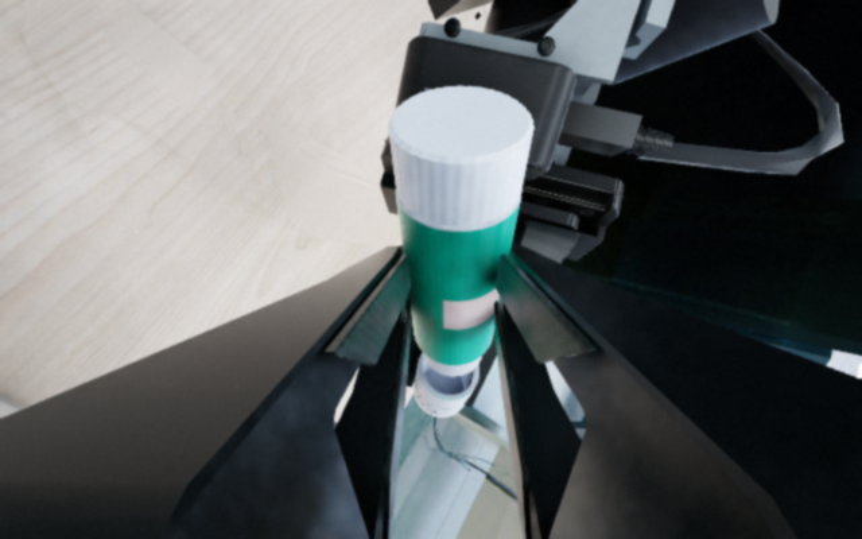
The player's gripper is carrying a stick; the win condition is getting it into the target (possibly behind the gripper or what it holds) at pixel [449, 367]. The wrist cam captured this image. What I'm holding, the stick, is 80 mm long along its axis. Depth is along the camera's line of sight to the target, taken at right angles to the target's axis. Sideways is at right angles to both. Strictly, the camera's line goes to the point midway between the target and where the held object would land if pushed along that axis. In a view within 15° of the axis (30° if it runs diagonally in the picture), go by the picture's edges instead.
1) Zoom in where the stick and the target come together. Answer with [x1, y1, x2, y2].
[310, 130, 630, 450]
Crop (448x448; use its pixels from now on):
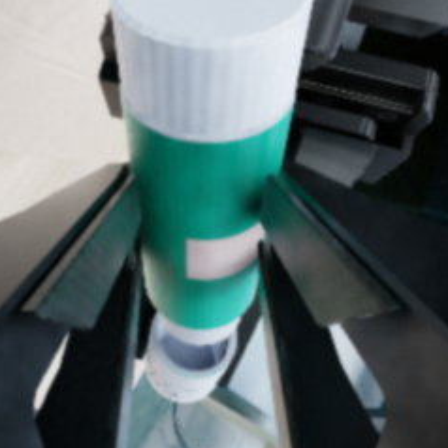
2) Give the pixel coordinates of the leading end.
[199, 304]
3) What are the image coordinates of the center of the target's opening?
[194, 333]
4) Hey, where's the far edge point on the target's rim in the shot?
[206, 300]
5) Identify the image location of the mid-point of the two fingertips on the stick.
[200, 199]
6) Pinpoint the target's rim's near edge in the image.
[181, 368]
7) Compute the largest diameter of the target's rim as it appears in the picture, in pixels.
77
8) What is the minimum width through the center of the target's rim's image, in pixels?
71
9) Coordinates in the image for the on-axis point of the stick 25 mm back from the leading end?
[201, 246]
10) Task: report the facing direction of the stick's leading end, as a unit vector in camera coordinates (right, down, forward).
[0.03, 0.63, 0.78]
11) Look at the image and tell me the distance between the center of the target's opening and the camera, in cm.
15.1 cm
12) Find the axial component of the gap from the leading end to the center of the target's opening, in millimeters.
27.3
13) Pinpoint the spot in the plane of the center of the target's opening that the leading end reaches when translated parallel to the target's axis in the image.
[185, 343]
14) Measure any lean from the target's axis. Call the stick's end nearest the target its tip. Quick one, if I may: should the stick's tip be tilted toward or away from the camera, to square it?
Away
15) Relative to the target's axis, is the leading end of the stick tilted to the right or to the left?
right
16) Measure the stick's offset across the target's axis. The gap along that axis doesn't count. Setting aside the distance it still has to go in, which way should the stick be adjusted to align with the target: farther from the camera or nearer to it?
Farther
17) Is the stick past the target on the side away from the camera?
No
